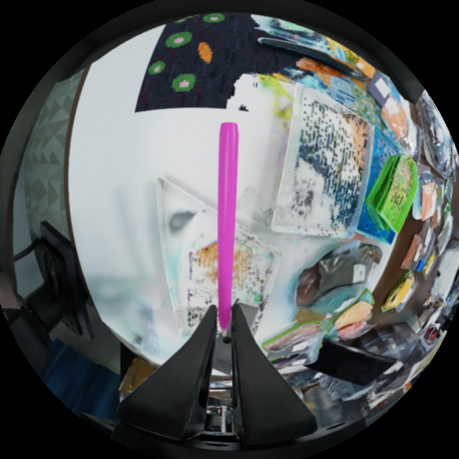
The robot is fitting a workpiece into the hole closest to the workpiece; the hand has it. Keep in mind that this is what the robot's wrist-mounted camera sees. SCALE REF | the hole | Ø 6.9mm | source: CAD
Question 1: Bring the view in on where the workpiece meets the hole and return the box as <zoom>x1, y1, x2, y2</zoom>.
<zoom>160, 280, 260, 380</zoom>
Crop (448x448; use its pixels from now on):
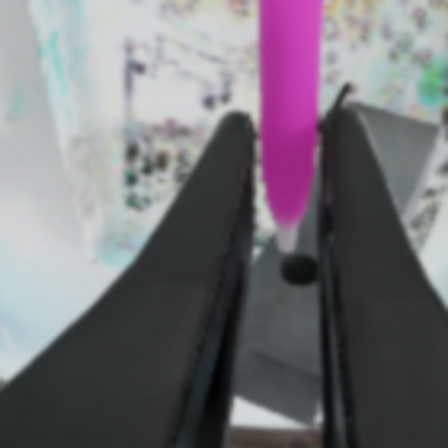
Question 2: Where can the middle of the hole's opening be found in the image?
(300, 270)
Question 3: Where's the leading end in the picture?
(286, 245)
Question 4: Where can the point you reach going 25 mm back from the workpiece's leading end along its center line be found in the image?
(287, 153)
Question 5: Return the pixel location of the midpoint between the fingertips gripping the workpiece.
(290, 136)
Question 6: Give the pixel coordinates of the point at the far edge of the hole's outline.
(302, 254)
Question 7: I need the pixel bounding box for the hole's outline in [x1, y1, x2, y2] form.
[279, 254, 321, 286]
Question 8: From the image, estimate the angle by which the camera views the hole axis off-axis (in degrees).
35.1
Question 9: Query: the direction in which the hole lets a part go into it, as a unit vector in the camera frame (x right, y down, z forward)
[-0.08, 0.95, 0.29]
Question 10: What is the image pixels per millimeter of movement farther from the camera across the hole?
4.6
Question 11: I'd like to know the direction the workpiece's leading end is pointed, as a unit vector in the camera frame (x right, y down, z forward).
[-0.03, 0.92, 0.39]
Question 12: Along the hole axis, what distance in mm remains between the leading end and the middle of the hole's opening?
9.7 mm
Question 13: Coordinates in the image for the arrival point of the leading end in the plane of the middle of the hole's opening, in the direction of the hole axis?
(282, 278)
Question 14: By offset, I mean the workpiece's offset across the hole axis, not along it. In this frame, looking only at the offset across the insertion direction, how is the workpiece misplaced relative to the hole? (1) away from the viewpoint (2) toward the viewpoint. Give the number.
2
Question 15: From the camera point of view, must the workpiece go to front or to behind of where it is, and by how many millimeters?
To behind, 2.2 mm
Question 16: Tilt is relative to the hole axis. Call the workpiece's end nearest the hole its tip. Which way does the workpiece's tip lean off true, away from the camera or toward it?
Away
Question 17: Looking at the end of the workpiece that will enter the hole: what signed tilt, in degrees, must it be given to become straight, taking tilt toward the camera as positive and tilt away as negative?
6.5°
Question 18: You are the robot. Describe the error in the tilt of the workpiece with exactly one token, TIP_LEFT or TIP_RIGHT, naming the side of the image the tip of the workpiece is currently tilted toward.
TIP_RIGHT
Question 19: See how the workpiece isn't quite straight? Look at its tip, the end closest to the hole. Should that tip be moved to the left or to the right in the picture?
Left
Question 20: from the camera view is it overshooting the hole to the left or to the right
to the left
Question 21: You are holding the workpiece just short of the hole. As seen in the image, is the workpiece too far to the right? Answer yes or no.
No
